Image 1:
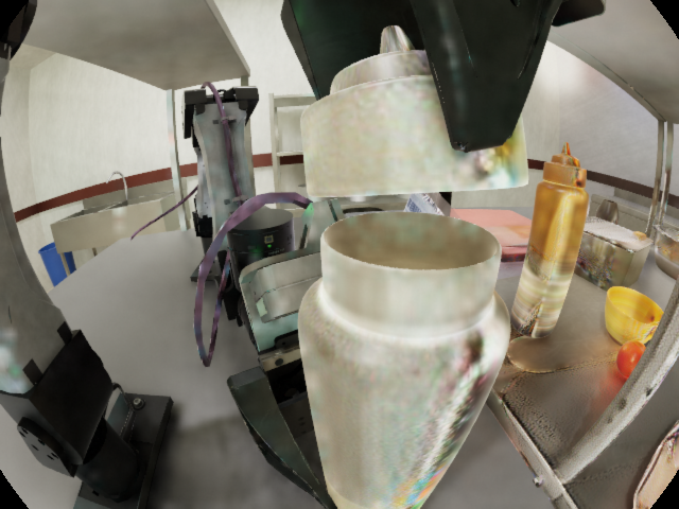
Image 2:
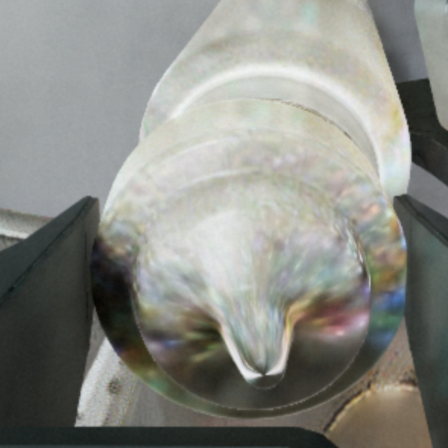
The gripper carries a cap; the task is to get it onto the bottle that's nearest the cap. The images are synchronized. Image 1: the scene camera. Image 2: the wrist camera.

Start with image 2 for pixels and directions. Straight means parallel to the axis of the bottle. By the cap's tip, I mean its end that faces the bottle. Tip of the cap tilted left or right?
Left
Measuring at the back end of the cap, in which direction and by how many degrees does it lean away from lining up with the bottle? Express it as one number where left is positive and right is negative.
-7°
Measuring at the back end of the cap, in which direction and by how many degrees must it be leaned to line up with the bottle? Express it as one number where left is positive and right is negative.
+7°
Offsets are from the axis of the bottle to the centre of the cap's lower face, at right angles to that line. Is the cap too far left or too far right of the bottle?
left
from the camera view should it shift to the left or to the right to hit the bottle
to the right
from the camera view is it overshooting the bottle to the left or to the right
to the left
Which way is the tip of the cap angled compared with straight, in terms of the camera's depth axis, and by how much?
Away from the camera, 4°
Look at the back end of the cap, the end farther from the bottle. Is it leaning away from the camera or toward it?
Toward it
